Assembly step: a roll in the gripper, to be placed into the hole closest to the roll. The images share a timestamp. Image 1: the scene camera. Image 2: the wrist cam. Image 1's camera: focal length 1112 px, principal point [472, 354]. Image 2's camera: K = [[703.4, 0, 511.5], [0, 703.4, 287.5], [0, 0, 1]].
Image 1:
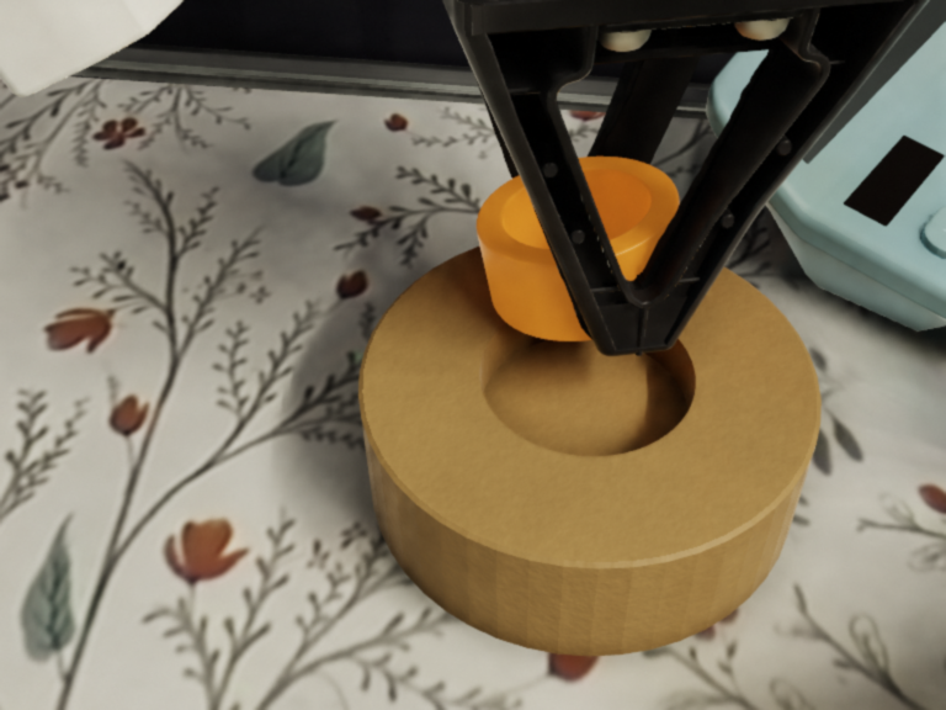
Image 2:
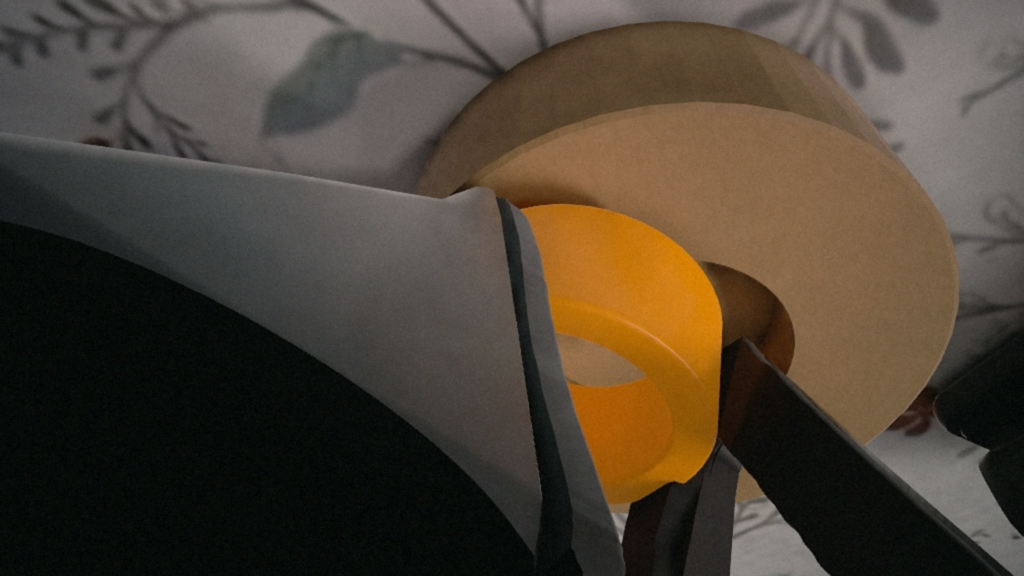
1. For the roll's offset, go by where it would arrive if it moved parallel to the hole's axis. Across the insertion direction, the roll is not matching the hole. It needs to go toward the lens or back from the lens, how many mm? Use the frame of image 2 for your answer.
Back from the lens, 16.2 mm.

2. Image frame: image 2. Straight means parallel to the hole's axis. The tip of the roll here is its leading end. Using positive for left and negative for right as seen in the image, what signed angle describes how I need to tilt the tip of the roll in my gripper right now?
12°

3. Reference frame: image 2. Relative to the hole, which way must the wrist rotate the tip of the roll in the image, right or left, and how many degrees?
Left, 12 degrees

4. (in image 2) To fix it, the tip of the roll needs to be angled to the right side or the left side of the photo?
It needs to be angled to the left side.

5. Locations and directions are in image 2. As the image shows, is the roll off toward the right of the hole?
No

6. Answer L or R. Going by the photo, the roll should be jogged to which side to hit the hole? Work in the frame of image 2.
R
